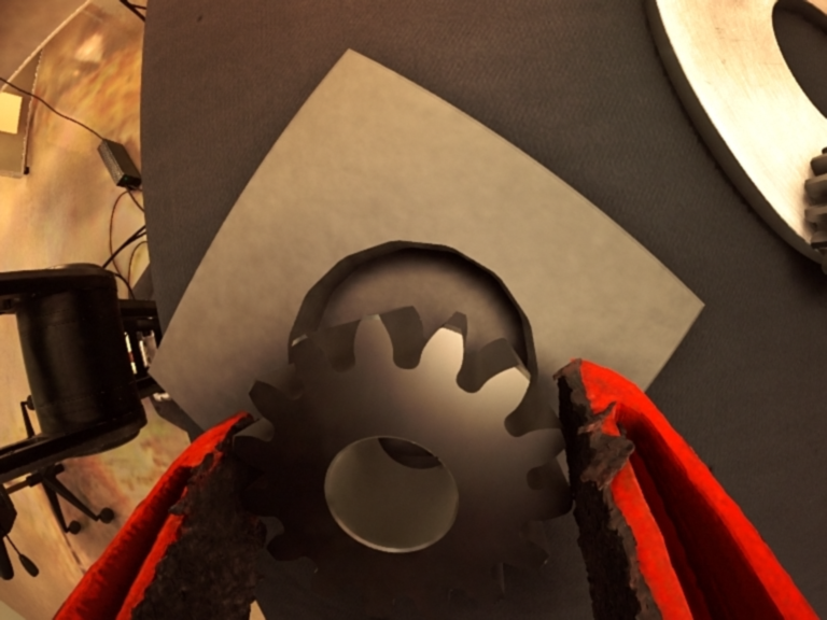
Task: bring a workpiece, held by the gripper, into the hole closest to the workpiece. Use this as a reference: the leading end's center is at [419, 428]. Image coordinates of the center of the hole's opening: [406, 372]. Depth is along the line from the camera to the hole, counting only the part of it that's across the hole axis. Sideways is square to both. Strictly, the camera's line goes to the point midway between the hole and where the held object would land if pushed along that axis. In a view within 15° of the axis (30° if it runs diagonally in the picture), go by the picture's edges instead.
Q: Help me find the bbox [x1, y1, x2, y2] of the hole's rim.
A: [287, 240, 537, 487]

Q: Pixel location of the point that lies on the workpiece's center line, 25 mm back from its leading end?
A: [390, 497]

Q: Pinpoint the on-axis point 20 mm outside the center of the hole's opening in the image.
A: [381, 404]

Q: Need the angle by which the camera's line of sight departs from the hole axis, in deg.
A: 16°

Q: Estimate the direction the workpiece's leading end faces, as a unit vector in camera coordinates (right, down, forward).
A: [0.15, -0.05, 0.99]

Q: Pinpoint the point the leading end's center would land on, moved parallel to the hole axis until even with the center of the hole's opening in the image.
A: [422, 420]

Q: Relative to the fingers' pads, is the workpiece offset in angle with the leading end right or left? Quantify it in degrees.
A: 0°

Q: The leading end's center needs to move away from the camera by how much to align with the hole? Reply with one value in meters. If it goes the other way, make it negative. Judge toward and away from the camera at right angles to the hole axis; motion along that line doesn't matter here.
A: -0.0066

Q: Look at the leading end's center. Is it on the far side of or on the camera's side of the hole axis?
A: Far side

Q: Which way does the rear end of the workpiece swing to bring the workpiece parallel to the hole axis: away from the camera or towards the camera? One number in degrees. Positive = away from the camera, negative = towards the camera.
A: +1
